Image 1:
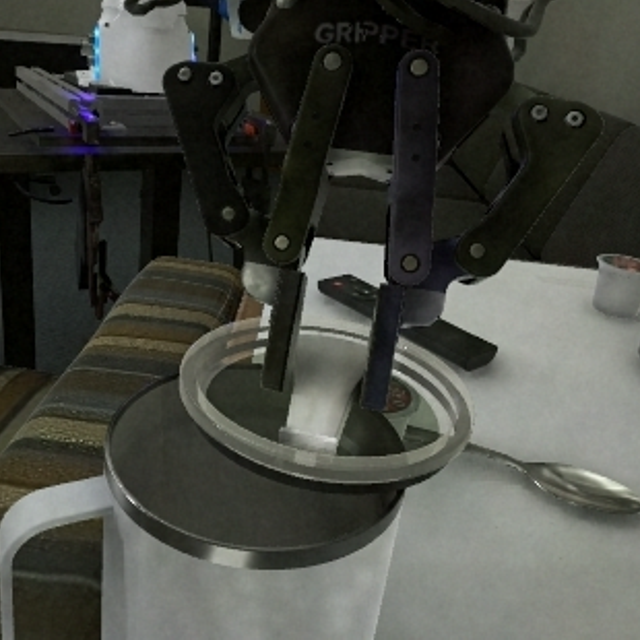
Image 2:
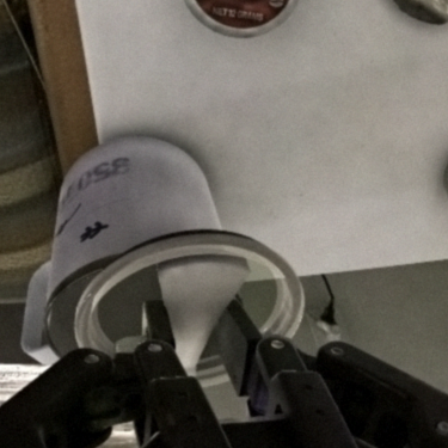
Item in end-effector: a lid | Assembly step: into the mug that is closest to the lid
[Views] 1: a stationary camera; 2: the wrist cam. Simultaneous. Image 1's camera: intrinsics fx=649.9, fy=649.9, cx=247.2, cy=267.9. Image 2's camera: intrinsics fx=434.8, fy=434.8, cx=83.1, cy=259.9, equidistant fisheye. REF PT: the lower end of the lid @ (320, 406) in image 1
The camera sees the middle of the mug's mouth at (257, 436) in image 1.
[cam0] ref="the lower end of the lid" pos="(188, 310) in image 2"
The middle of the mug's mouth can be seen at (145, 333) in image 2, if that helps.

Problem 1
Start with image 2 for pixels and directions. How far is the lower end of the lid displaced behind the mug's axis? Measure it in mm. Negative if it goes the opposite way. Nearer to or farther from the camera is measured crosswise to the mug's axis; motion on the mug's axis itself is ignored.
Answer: -16.0

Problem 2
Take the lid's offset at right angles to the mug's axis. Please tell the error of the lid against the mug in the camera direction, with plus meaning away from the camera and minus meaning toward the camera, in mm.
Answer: -16.0 mm
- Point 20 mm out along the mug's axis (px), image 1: (264, 377)
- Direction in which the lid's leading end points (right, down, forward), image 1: [-0.09, 0.93, 0.34]
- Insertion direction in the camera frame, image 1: [-0.09, 0.93, 0.36]
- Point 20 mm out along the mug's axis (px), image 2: (147, 373)
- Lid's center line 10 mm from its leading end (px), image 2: (191, 330)
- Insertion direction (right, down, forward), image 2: [0.04, -0.70, 0.71]
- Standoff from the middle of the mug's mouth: 2.6 mm
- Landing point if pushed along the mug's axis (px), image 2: (187, 305)
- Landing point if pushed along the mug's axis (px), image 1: (319, 413)
